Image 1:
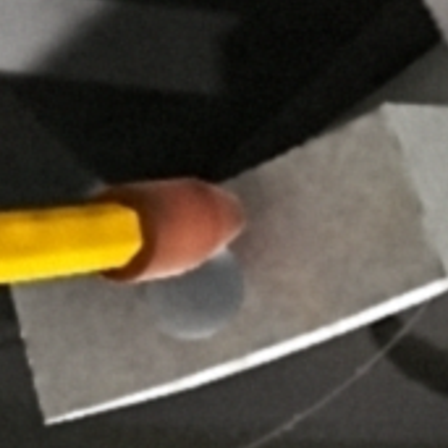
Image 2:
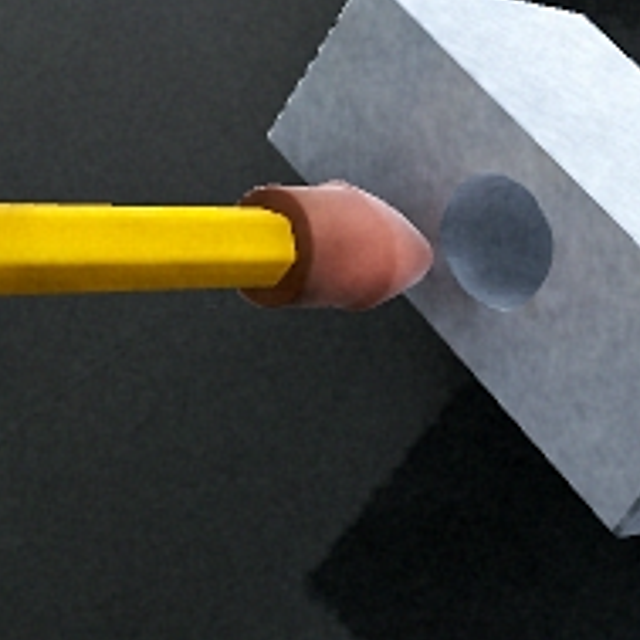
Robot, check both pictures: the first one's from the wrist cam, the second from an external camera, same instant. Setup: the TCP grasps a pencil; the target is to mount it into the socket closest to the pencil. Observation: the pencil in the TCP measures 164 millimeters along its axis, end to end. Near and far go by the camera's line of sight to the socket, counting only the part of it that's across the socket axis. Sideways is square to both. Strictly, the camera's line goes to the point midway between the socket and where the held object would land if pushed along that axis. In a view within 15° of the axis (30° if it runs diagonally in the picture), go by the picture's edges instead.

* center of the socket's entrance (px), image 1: [194, 291]
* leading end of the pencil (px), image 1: [221, 220]
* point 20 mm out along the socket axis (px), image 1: [110, 303]
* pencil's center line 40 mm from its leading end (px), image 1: [15, 245]
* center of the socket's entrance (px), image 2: [495, 240]
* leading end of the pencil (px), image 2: [406, 245]
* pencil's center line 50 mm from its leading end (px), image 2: [48, 249]
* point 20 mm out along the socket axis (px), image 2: [365, 232]
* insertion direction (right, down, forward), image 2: [0.64, 0.03, 0.77]
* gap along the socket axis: 1 mm
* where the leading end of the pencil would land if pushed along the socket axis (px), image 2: [415, 246]
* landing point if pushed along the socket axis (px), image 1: [227, 219]
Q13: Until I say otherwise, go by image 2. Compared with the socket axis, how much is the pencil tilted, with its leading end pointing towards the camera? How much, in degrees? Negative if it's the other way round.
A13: -4
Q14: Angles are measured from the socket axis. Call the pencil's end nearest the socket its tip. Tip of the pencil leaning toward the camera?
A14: No
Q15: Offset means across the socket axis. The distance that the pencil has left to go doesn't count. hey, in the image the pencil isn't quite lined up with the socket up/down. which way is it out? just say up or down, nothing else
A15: down
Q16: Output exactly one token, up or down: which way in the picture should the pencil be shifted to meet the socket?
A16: up
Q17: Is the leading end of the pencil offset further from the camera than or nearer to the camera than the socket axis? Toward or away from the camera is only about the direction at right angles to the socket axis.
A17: further
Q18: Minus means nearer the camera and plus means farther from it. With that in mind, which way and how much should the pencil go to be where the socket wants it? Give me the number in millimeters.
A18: -11 mm
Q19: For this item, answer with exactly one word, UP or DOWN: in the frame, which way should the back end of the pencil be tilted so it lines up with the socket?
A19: UP
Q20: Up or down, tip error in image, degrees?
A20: Up 2°
